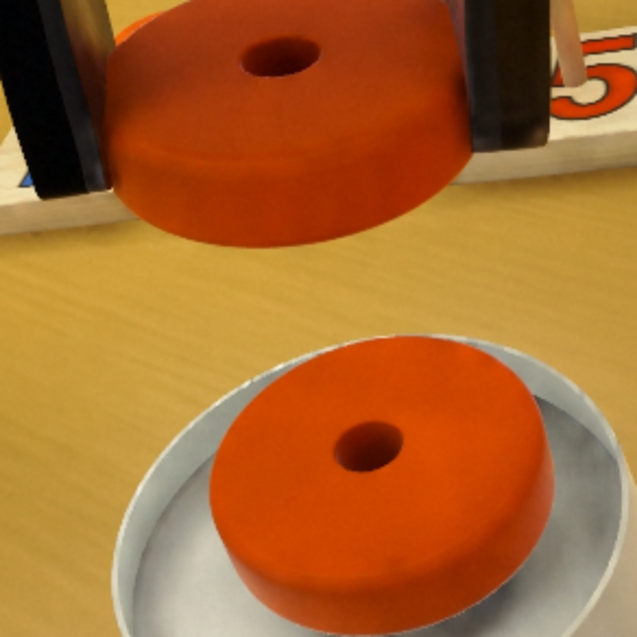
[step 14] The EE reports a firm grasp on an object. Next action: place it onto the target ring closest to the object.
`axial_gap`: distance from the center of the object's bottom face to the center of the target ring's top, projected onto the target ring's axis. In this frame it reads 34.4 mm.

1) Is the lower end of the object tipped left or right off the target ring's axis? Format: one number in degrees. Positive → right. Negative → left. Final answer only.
-9.0
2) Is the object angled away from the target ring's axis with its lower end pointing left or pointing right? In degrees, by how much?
left, 9.0°
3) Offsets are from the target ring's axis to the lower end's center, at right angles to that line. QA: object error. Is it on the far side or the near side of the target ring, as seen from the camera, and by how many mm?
Far side, 7.5 mm
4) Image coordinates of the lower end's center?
(293, 143)
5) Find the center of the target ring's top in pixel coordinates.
(367, 444)
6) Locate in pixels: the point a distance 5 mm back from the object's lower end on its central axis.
(286, 99)
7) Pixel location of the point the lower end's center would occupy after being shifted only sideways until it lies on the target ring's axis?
(275, 192)
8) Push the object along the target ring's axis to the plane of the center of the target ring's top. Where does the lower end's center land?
(379, 391)
